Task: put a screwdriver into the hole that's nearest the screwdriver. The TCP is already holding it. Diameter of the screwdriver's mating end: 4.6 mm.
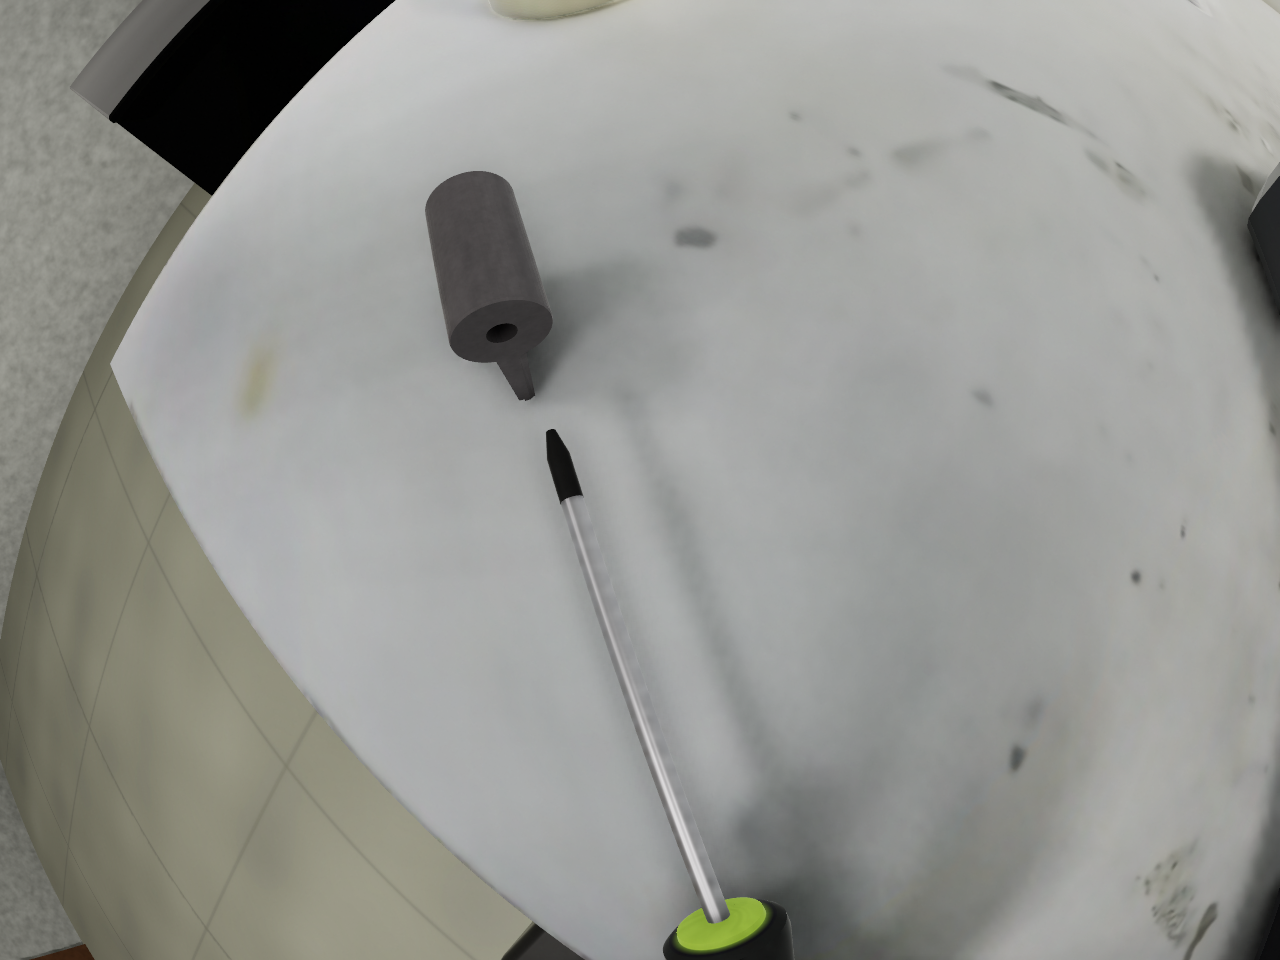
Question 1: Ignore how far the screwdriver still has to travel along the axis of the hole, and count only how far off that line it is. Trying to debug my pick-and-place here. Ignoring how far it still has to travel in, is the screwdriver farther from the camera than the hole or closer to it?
Farther
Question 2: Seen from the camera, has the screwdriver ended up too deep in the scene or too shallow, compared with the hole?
Too deep
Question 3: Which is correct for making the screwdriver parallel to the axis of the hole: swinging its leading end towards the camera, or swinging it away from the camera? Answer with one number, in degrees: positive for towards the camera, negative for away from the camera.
1
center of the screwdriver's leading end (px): (550,429)
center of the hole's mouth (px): (501,333)
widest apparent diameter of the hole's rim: 33 px
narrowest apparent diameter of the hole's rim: 18 px
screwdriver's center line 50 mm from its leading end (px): (632,683)
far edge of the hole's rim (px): (504,341)
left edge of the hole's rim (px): (486,338)
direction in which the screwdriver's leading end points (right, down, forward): [-0.32, -0.90, 0.28]
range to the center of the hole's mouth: 11.8 cm
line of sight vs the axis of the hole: 56 degrees
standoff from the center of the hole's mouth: 21.4 mm
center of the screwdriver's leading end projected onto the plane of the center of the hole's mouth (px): (523,339)
